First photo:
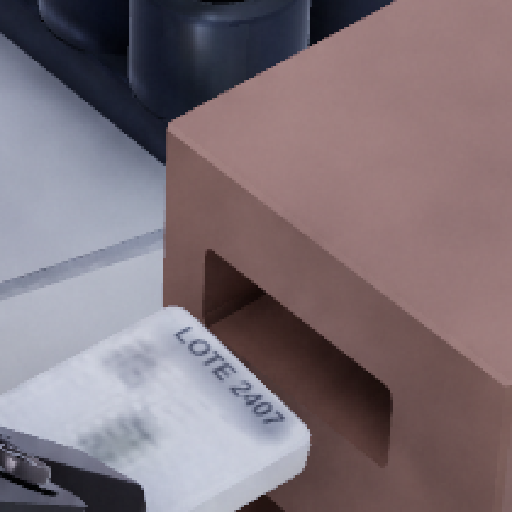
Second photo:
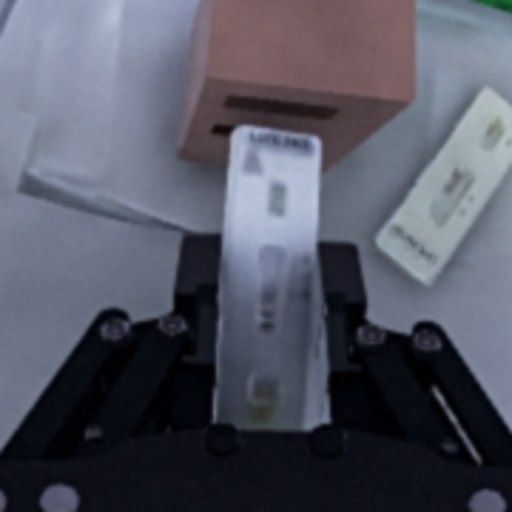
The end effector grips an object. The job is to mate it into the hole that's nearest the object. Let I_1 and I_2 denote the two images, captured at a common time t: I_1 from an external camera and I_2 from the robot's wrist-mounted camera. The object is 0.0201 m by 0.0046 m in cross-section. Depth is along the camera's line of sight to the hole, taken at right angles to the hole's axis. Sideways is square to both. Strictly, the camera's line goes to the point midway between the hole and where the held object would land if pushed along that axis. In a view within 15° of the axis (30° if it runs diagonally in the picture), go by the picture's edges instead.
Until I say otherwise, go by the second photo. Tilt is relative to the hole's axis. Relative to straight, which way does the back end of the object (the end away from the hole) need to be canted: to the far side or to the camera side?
Far side

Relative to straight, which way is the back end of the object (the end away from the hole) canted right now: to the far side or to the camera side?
Camera side
